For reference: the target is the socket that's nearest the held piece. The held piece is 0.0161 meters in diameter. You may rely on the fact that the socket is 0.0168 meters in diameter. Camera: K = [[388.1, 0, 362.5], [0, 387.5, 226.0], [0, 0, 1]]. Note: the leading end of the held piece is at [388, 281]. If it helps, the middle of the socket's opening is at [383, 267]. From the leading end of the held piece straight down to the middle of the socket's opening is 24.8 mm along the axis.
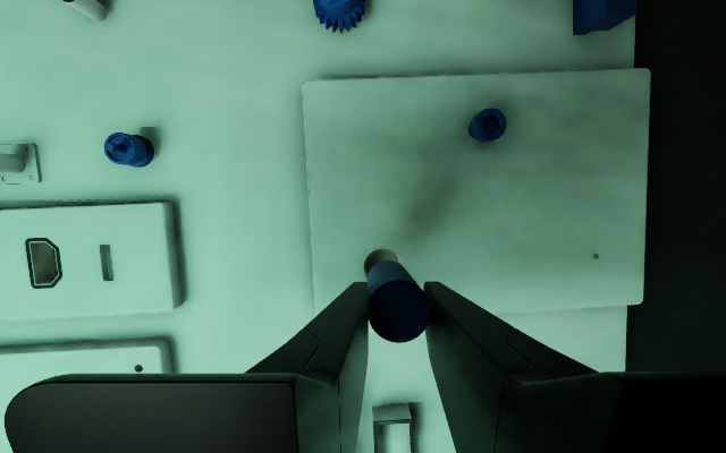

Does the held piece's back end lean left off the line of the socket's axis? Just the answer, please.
yes

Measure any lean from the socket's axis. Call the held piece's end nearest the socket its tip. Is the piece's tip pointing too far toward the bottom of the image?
Yes

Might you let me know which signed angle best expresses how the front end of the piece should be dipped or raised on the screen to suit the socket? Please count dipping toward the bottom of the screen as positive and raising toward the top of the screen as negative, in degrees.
-5°

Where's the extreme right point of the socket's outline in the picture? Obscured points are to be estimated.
[402, 267]

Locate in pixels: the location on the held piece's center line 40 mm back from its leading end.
[396, 304]

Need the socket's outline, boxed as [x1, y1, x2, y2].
[364, 248, 402, 285]

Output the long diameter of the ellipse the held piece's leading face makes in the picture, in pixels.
42 px

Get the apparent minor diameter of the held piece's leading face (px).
42 px

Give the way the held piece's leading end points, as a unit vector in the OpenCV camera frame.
[0.01, -0.02, 1.00]

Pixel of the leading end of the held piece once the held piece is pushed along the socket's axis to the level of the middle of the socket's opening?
[382, 267]

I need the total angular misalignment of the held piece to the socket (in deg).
6°
